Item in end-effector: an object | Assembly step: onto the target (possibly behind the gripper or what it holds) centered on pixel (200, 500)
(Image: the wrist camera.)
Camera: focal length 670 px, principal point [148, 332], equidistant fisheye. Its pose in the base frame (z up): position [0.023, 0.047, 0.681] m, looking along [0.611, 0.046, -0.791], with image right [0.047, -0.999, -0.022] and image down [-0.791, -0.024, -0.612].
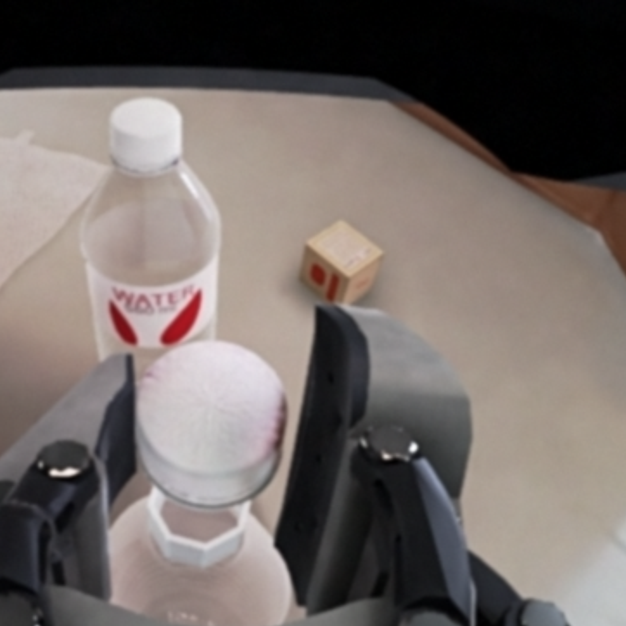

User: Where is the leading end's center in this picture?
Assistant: [210, 441]
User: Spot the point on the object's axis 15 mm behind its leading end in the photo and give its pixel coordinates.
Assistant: [213, 412]
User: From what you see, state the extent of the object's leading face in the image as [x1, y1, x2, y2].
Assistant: [137, 377, 282, 510]
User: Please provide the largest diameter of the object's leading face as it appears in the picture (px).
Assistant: 146 px
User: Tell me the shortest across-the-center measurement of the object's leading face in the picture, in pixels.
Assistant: 133 px
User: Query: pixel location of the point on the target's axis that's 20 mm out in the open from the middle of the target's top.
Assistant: [204, 466]
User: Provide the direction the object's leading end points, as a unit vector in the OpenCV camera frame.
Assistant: [0.04, 0.54, 0.84]
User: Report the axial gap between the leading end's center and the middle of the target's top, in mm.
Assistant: 27.3 mm
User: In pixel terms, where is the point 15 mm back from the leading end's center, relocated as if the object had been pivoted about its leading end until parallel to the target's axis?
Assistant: [214, 407]
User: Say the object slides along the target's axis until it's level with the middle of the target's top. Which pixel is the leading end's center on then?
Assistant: [204, 490]
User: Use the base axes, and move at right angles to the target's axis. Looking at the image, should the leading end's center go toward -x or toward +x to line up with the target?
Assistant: -x
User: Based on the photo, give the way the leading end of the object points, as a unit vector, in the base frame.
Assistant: [0.09, -0.01, -1.00]
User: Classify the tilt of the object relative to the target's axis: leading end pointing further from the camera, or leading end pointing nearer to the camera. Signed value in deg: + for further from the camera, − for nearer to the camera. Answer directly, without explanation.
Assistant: 5
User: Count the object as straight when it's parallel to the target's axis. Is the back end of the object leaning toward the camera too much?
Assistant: Yes
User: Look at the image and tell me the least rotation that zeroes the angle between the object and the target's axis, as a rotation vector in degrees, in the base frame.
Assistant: [1, 5, 0]
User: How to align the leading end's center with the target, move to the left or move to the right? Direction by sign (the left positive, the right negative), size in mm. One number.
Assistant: 0.7
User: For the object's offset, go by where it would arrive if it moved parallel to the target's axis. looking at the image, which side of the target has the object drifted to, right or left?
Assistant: right
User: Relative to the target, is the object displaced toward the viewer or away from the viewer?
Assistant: Away from the viewer
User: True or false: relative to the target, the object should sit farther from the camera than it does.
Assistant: False
